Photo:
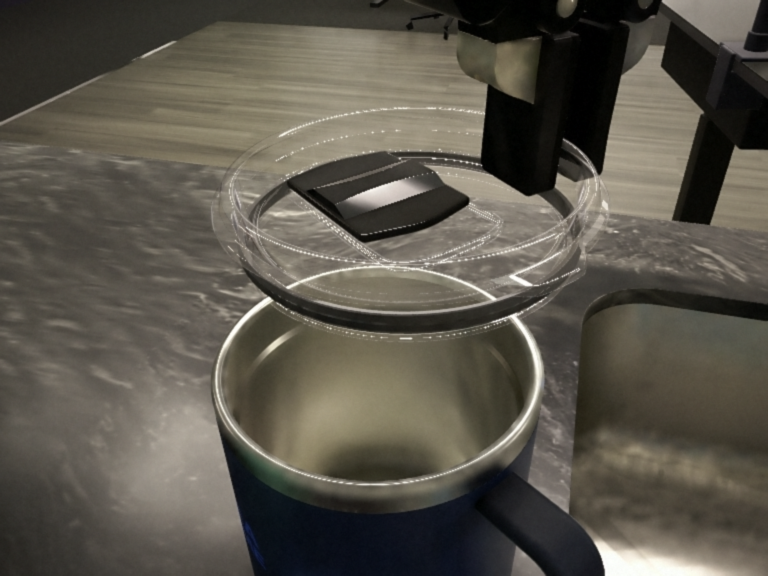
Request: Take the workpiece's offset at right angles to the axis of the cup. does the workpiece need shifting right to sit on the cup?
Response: no
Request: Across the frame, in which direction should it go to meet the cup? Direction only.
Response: left
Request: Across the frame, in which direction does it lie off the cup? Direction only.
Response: right
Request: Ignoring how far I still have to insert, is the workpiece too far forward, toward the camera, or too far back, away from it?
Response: It's too far back.
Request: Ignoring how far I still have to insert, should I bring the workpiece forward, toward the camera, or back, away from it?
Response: I should bring it forward.
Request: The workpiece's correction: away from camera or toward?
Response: Toward the camera.
